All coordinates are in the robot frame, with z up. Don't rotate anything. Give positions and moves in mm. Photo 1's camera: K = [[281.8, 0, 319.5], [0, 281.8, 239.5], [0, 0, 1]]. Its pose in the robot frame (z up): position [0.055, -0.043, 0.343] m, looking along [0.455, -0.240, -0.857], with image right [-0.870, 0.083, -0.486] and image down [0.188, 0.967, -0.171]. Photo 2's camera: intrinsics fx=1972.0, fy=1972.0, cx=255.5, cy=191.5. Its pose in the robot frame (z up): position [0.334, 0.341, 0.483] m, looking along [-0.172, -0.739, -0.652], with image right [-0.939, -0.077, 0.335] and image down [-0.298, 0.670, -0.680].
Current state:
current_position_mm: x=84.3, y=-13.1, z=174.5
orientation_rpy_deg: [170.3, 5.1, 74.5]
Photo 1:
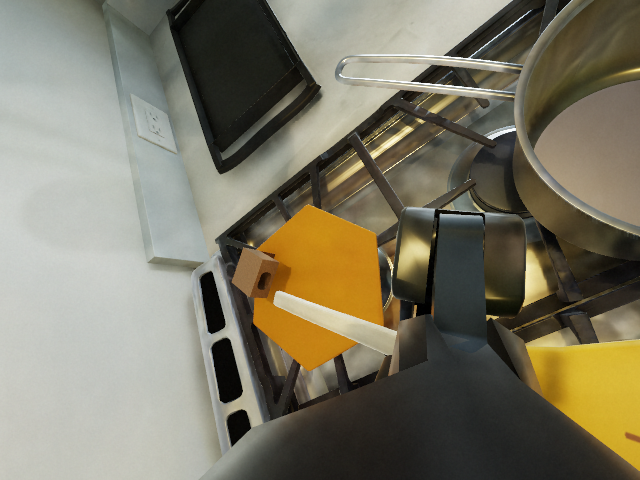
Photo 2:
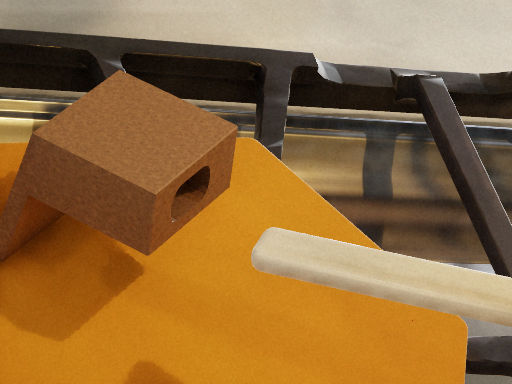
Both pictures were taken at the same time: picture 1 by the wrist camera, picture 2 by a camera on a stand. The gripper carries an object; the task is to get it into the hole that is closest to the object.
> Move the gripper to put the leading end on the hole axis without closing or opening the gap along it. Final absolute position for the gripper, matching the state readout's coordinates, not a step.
x=80.9, y=-19.4, z=175.2
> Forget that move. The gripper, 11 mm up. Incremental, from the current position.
x=0.0, y=0.0, z=11.0
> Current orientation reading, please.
[170.3, 5.1, 74.5]
